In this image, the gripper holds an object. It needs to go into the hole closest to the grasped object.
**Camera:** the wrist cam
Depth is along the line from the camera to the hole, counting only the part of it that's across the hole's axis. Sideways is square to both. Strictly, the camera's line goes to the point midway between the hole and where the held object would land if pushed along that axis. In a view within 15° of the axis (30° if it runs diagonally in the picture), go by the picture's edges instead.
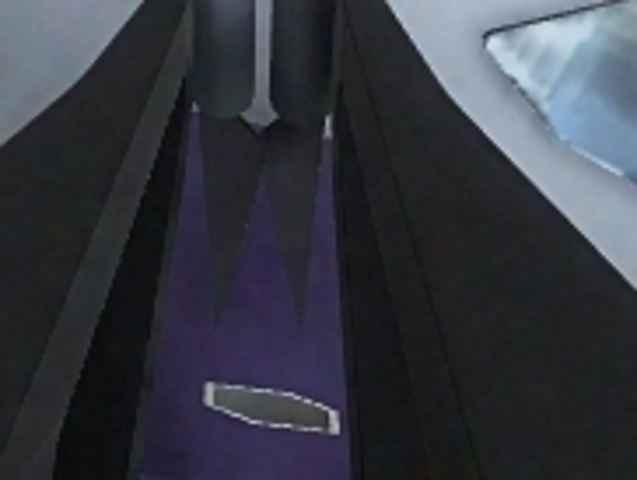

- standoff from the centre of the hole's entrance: 5 mm

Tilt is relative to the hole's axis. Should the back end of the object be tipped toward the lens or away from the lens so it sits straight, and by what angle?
Away from the lens, 6°
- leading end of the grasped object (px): [258, 332]
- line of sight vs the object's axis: 37°

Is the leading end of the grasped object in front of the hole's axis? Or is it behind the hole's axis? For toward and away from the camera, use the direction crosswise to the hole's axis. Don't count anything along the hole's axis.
behind

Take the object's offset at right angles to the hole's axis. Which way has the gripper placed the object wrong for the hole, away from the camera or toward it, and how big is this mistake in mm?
Away from the camera, 5 mm.
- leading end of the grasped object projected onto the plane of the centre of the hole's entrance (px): [250, 356]
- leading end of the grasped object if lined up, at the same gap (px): [280, 383]
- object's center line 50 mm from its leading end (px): [263, 45]

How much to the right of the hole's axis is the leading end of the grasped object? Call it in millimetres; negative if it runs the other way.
-5

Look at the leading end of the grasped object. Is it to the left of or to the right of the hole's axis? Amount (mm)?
left, 5 mm
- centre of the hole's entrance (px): [272, 407]
